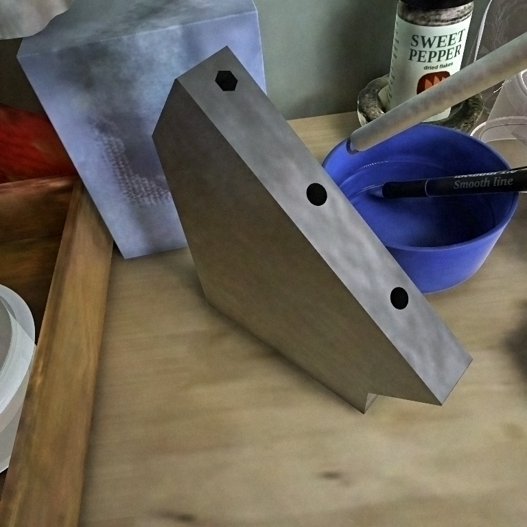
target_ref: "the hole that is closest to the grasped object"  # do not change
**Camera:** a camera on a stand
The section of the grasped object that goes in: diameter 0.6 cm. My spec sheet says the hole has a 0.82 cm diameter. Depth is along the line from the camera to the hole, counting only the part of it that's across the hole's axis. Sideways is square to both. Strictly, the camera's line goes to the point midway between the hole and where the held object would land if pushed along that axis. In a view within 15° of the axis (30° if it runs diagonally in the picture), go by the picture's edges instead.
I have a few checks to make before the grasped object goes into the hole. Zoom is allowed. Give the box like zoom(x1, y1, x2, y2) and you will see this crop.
zoom(200, 40, 440, 280)
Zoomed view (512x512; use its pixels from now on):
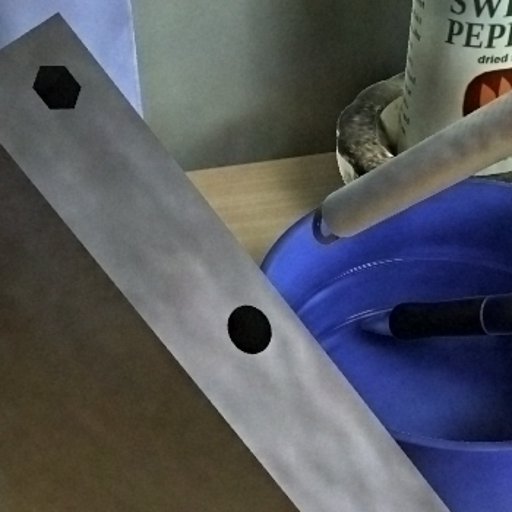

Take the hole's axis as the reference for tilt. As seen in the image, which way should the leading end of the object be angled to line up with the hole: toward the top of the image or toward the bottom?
bottom

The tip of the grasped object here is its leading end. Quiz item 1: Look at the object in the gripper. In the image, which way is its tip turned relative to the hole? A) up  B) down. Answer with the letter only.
A

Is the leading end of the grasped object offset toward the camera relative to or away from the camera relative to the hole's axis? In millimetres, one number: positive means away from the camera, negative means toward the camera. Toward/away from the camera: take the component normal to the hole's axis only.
-3.2

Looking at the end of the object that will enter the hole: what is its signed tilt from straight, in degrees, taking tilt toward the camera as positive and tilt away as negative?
5°

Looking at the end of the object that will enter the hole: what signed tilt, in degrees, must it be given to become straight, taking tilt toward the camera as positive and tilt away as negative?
-5°
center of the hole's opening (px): [249, 329]
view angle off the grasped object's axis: 45°
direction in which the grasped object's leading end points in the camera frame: [-0.48, 0.13, 0.87]
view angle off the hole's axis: 34°
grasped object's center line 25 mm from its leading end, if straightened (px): [440, 142]
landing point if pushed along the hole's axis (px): [212, 299]
